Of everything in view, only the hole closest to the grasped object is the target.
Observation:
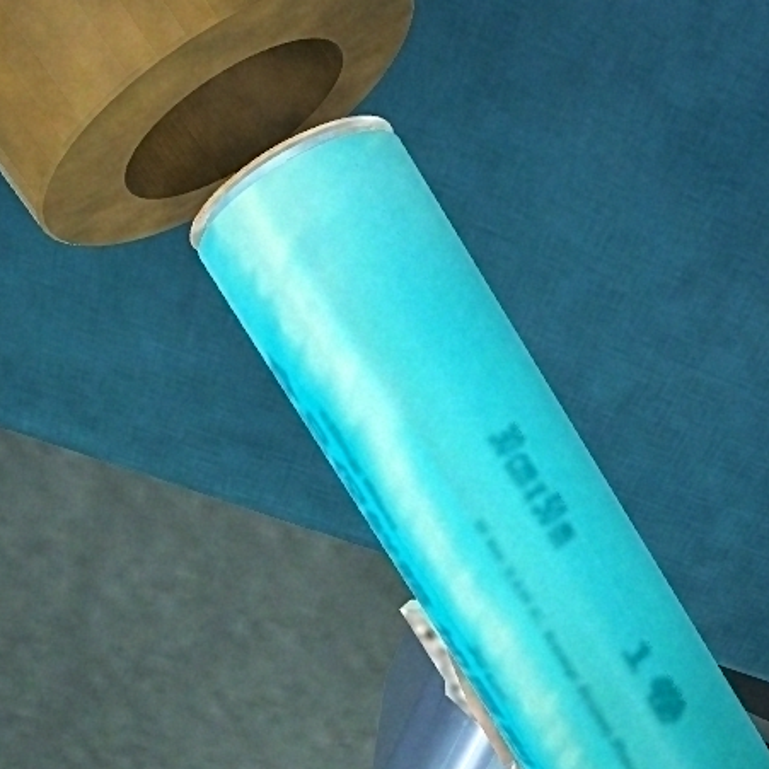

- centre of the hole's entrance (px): (237,123)
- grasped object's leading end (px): (289,181)
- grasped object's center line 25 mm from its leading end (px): (364,302)
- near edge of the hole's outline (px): (207,80)
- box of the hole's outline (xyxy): [124, 38, 343, 199]
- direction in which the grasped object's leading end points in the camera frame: [-0.52, -0.85, -0.10]
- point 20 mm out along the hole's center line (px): (304,222)
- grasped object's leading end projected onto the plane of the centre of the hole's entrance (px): (249,121)
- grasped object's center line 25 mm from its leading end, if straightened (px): (369,300)

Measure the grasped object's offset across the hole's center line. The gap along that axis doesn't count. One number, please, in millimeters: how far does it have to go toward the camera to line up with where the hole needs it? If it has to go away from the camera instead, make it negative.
+2.4 mm

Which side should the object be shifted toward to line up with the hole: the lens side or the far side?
the lens side

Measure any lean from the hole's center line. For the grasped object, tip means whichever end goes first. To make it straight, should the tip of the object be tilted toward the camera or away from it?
The tip should be tilted 4° toward the camera.

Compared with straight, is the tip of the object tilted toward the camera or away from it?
The tip is tilted 4° away from the camera.

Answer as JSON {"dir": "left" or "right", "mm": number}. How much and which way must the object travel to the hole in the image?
{"dir": "left", "mm": 1.9}

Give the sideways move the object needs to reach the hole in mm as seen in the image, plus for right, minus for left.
-1.9 mm

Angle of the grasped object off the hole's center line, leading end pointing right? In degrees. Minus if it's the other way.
2

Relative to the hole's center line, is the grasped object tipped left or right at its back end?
left
